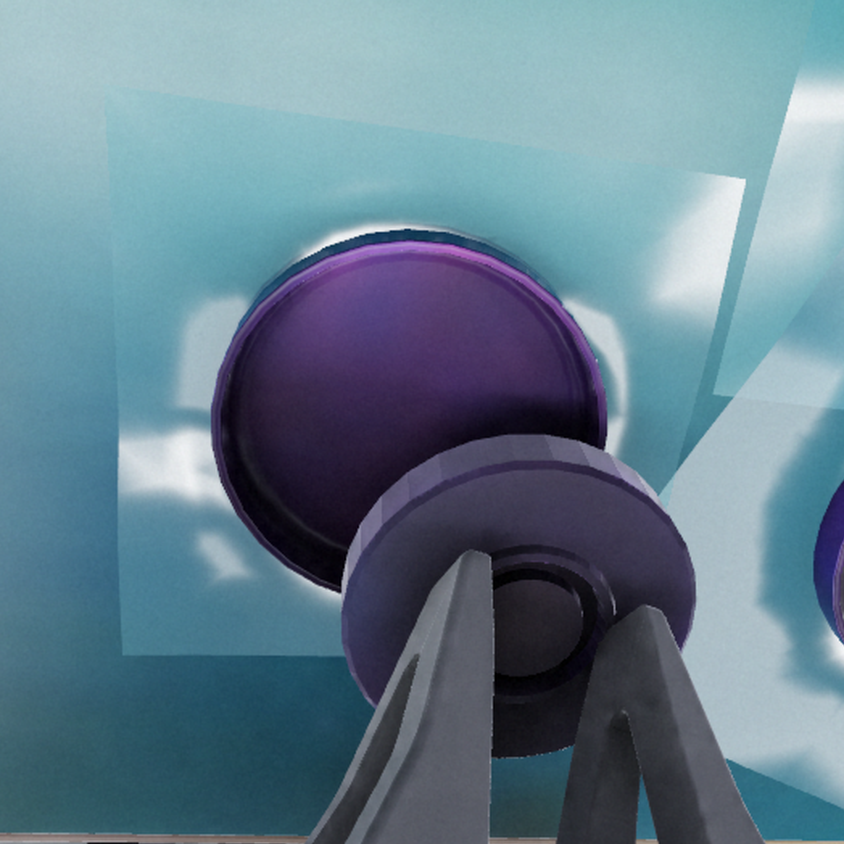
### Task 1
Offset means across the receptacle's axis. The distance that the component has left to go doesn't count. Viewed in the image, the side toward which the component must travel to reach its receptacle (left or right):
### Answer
Left

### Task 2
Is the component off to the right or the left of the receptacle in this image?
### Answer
The right

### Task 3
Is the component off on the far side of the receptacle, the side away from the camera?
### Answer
Yes
